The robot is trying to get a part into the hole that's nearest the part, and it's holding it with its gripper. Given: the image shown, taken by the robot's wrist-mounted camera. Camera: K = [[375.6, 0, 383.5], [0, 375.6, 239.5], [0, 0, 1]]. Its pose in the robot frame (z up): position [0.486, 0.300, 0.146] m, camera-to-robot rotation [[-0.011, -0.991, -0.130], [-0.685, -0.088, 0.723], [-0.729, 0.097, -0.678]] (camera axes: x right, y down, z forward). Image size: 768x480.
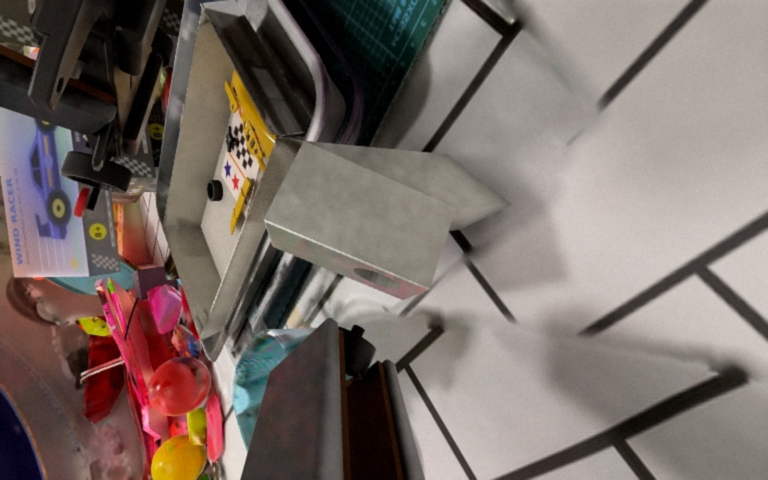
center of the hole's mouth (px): [377, 278]
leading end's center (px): [359, 327]
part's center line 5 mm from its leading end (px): [351, 342]
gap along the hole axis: 18 mm
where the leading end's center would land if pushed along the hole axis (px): [379, 274]
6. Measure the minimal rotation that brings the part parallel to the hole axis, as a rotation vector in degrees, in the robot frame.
[-1, -12, -3]
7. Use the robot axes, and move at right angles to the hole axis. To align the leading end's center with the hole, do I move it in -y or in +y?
+y
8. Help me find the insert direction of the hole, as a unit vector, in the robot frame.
[0.83, 0.07, -0.55]
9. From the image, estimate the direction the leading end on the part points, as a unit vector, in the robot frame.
[0.70, 0.12, -0.71]
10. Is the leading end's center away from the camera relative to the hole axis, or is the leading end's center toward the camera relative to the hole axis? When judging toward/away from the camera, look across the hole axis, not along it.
toward
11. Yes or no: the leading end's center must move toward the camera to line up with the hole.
no
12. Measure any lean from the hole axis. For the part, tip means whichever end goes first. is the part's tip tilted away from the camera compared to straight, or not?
yes
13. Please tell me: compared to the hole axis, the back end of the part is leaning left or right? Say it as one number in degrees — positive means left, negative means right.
7
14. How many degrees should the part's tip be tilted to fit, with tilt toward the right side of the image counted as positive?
-7°
